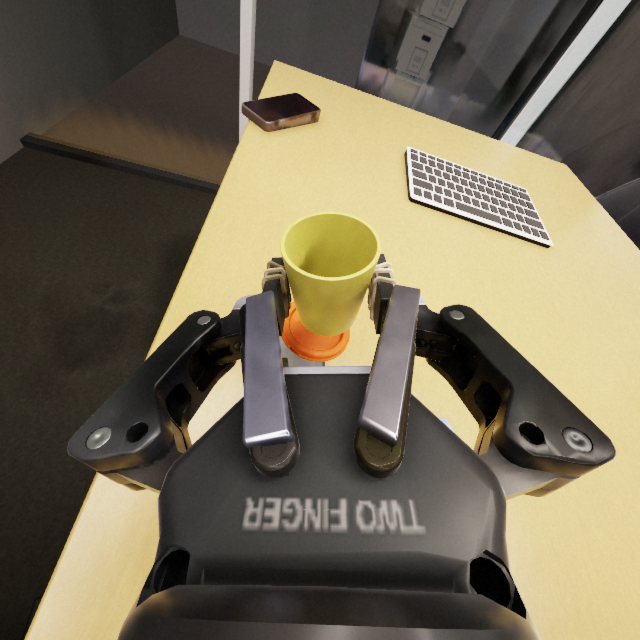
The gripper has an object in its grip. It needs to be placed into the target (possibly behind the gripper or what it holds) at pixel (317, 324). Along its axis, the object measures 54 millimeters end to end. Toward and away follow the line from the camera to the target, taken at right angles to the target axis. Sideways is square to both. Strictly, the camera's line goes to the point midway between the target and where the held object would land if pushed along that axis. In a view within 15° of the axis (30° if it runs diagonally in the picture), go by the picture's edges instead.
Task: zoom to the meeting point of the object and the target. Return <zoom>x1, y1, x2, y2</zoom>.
<zoom>200, 240, 420, 460</zoom>
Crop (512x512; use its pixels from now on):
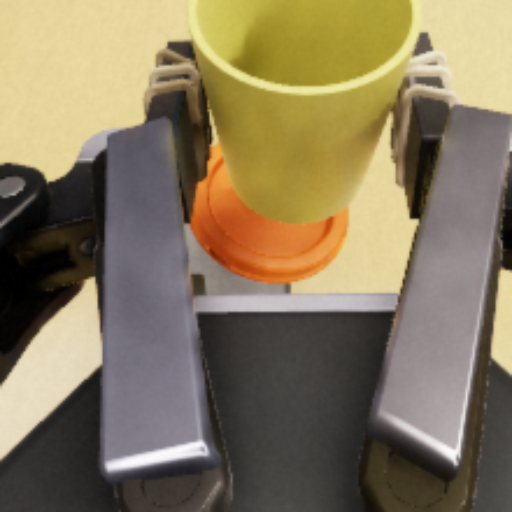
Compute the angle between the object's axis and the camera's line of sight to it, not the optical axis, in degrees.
35
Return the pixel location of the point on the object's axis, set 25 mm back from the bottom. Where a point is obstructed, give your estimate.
(299, 103)
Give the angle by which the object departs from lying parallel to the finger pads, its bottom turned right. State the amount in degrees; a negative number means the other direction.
-3
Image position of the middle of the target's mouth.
(273, 196)
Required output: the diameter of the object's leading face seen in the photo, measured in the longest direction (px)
138
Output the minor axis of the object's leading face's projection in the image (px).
112
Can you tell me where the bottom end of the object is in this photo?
(296, 165)
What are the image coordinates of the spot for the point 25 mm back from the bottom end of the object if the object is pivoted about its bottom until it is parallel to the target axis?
(326, 106)
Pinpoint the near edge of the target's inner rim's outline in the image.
(247, 248)
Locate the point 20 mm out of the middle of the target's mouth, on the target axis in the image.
(291, 159)
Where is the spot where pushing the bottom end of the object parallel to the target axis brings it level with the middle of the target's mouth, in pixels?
(271, 213)
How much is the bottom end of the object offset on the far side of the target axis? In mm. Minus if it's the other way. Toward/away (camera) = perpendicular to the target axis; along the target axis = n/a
-5.7
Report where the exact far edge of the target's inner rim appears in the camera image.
(296, 150)
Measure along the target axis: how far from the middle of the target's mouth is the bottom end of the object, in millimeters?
26.0 mm
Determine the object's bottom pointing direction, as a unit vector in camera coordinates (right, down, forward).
[-0.01, 0.55, 0.84]
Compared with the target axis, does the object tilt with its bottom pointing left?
No
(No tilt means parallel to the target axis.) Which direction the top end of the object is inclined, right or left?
It is inclined to the left.
